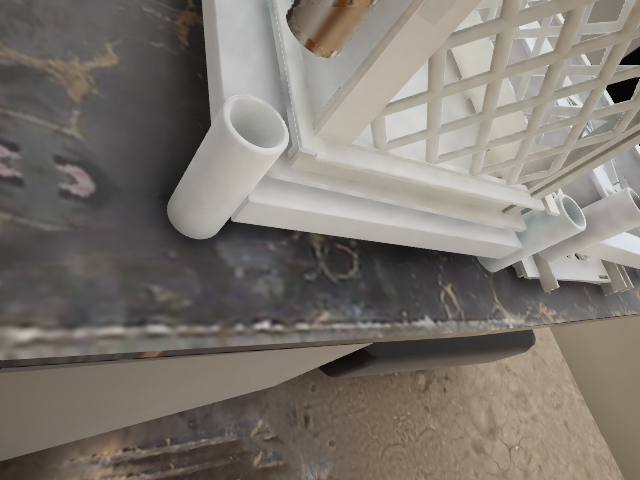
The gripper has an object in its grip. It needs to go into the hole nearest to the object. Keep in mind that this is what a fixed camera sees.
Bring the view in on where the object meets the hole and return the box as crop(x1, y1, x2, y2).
crop(180, 0, 410, 230)
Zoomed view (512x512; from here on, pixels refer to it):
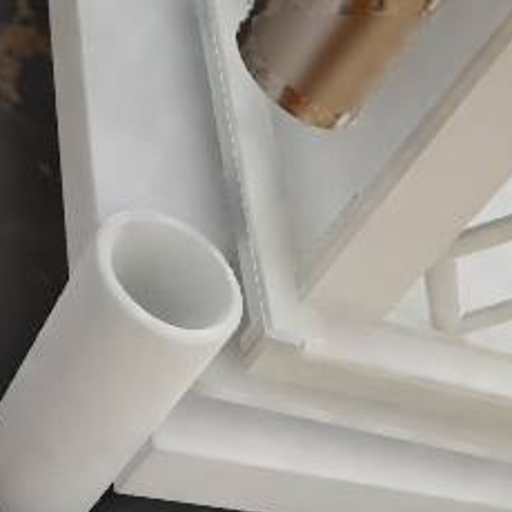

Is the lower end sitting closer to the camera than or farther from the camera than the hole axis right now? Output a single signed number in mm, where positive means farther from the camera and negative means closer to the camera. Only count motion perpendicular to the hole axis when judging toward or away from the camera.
6.4

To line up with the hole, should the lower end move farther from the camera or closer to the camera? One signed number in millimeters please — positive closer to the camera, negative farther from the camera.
6.4

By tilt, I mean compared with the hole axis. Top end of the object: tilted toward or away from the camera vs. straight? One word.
toward

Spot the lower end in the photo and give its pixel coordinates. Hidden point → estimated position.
(299, 70)

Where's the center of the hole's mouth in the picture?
(173, 273)

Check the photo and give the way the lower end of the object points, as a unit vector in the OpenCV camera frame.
[-0.53, 0.39, 0.75]

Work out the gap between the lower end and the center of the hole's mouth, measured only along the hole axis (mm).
28.0

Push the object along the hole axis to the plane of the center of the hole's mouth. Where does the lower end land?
(184, 241)

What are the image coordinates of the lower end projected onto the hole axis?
(290, 102)

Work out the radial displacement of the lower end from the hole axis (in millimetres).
6.5
